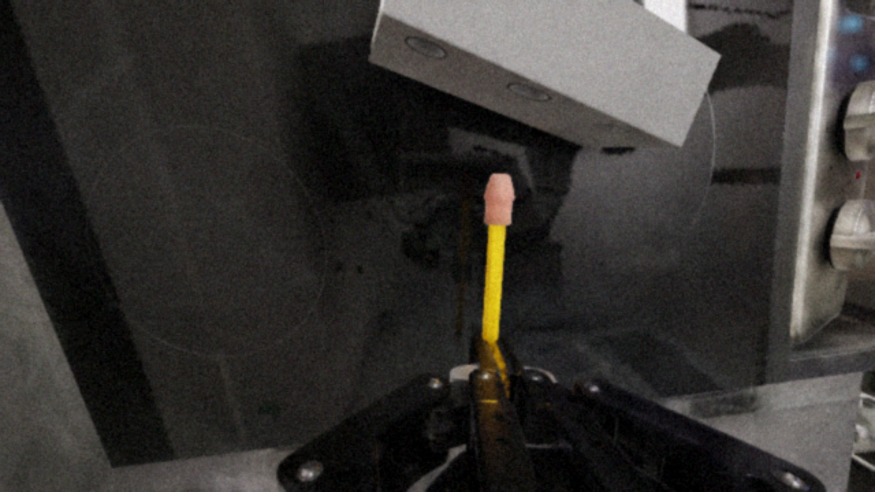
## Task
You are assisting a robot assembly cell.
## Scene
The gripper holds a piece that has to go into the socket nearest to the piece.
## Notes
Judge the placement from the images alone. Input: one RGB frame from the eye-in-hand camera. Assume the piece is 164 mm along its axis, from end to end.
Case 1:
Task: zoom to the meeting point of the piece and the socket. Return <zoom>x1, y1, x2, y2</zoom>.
<zoom>350, 0, 670, 320</zoom>
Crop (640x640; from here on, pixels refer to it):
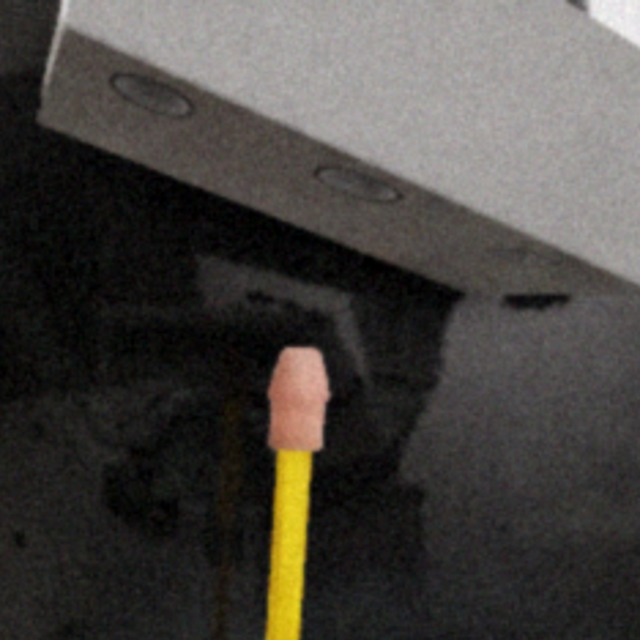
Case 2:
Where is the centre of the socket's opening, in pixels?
x=357, y=185
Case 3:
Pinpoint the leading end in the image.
x=301, y=348
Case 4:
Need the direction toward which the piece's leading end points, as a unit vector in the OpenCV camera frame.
[0.04, -0.99, -0.16]
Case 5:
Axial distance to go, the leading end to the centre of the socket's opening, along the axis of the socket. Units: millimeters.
35.3 mm
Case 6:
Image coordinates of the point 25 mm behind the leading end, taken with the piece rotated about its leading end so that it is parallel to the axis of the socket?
x=266, y=455
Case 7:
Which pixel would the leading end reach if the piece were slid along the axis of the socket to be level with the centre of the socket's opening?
x=355, y=185
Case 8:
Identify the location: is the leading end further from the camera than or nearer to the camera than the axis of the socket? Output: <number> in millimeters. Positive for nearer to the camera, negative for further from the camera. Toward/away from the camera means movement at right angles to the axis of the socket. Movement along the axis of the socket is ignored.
0.0
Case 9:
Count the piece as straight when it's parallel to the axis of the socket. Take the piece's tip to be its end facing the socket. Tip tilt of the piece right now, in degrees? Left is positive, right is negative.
+14.8°
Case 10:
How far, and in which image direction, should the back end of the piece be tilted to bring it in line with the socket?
14.8° to the left
